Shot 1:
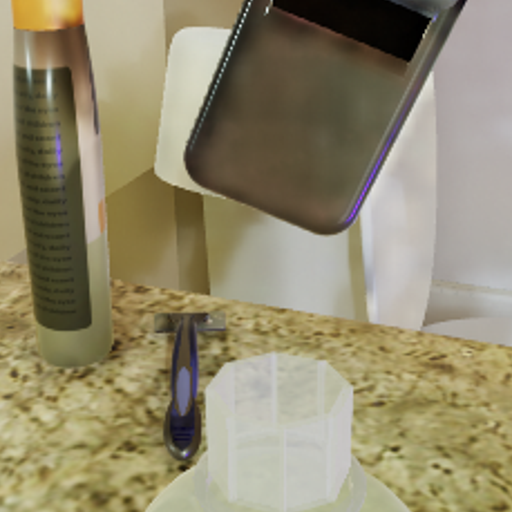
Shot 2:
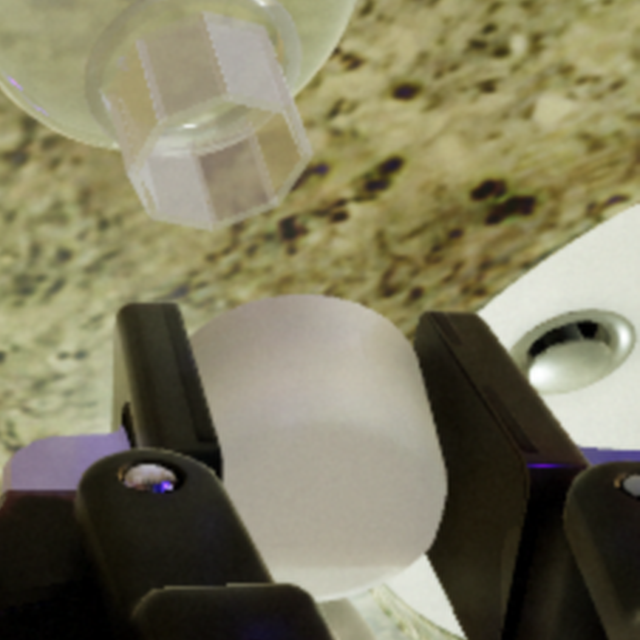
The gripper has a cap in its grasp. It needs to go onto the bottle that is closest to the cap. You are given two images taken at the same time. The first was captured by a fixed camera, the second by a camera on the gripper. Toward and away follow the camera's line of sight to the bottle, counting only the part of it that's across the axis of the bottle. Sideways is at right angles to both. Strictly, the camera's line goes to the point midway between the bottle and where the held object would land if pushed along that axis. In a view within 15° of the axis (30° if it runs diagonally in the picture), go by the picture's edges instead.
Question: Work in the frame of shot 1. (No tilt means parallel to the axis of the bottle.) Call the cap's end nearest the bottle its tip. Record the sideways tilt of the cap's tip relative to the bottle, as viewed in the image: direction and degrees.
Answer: Left, 8.7°
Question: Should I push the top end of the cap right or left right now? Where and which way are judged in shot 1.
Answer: Left
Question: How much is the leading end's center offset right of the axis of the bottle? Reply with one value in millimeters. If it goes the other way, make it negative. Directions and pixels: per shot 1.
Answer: -3.2
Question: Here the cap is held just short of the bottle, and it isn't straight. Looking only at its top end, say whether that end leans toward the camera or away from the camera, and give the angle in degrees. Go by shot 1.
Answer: Away from the camera, 8.3°
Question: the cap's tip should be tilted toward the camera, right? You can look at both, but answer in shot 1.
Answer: no
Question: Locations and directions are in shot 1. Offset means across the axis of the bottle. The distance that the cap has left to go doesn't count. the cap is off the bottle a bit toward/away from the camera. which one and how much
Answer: toward, 0.7 mm
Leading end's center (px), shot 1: x=255, y=182
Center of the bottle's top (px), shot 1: x=278, y=388
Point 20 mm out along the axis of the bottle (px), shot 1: x=278, y=270
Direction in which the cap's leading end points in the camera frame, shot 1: [-0.10, 0.94, 0.33]
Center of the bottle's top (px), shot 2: x=220, y=165
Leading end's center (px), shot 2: x=288, y=393
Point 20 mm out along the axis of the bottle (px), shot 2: x=258, y=283
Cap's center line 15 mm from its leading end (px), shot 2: x=306, y=491
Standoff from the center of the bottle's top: 33.8 mm
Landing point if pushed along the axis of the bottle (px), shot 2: x=223, y=183
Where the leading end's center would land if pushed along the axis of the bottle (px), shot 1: x=257, y=390
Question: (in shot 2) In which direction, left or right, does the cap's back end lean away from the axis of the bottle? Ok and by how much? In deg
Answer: Left, 4.8°
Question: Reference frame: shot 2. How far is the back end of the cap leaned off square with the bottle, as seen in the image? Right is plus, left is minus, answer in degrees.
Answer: -4.8°
